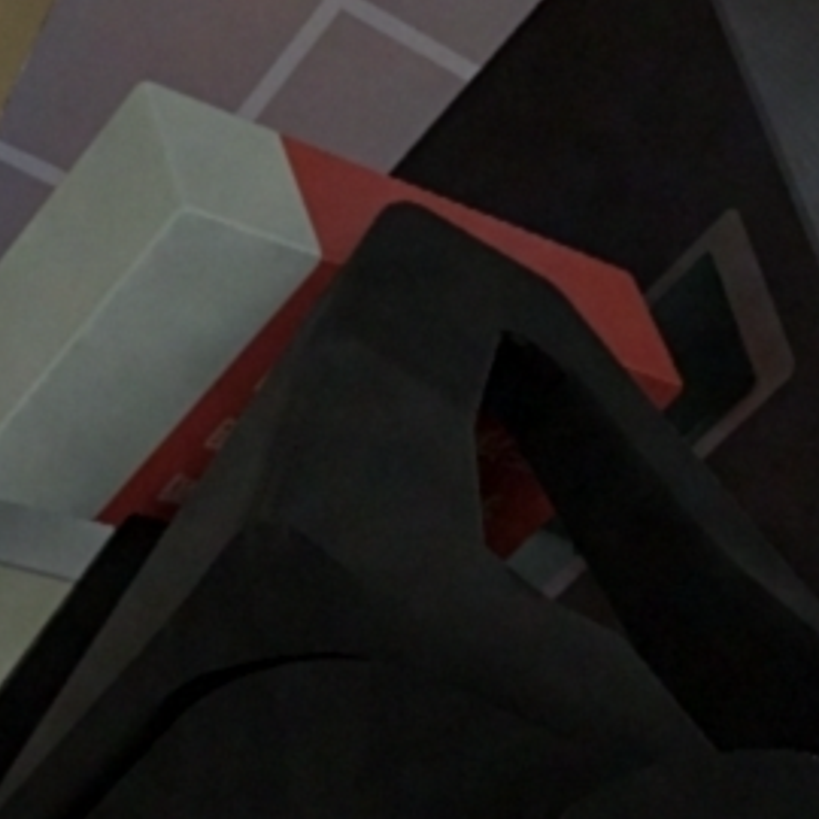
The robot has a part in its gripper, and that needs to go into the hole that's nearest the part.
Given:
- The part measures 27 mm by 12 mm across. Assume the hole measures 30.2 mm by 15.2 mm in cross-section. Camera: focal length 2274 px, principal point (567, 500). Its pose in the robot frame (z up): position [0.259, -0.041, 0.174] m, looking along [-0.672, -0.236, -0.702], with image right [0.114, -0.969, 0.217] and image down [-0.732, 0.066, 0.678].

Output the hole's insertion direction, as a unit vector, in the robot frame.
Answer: [-0.55, -0.84, 0.00]

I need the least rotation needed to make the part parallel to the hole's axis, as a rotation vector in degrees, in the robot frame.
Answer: [-9, 6, -1]

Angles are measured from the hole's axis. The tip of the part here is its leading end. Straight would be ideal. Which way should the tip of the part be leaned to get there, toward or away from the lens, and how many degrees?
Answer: Toward the lens, 9°

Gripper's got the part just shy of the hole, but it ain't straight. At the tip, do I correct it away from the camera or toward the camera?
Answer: Toward

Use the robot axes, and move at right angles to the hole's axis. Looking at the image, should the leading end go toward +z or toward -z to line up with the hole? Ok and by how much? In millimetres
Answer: 0.3 mm +z

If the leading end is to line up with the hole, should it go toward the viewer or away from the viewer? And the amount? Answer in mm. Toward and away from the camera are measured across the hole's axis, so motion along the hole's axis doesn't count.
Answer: 1.5 mm toward

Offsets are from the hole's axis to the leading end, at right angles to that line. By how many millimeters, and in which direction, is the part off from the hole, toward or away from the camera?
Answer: 1.5 mm away from the camera

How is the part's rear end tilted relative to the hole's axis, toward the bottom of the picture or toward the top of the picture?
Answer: Down

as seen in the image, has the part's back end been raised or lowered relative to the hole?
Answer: it's been lowered.

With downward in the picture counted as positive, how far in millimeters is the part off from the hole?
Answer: +1.9 mm

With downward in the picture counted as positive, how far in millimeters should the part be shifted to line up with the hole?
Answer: -1.9 mm

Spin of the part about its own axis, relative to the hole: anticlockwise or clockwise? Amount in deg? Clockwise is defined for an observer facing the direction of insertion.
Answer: 0 degrees

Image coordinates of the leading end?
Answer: (544, 443)

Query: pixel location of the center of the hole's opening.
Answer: (600, 443)

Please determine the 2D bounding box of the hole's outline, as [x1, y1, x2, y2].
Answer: [463, 247, 758, 634]

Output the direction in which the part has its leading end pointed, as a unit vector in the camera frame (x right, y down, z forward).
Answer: [0.71, 0.21, 0.68]

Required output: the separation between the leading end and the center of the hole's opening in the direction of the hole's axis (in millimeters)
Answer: 3.6

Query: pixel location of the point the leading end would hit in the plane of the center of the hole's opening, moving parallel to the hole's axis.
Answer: (580, 460)

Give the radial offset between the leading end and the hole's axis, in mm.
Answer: 2.4
